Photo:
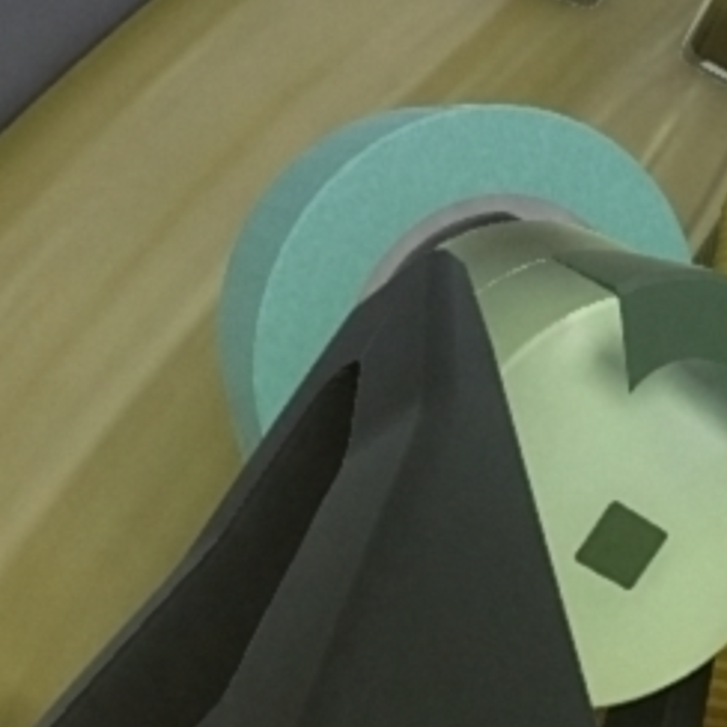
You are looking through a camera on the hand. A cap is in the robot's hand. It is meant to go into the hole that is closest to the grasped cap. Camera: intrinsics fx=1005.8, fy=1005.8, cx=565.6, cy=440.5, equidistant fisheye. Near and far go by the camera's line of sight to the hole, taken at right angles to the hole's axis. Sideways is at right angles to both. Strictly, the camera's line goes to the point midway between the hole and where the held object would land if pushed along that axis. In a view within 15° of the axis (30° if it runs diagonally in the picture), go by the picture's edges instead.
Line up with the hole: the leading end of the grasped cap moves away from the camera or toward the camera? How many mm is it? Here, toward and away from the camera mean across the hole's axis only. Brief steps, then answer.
Leading end at (520, 422), hole at (499, 356)
Gap along the axis ≈ 55.6 mm
Pushed straight in, it lands at (372, 334)
Its miss has a component of 122.5 px toward the camera
Scale that way ≈ 5.14 px/mm
Offset = 122.5 / 5.14 = 23.8 mm
=> 23.8 mm away
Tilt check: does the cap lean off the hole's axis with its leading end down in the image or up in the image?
Up
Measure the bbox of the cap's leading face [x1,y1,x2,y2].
[322, 220, 690, 603]
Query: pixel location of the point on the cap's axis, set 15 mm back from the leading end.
(577, 465)
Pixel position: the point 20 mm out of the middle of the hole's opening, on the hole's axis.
(552, 381)
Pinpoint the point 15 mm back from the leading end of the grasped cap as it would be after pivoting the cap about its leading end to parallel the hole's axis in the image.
(582, 459)
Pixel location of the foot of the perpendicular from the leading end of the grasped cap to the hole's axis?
(679, 444)
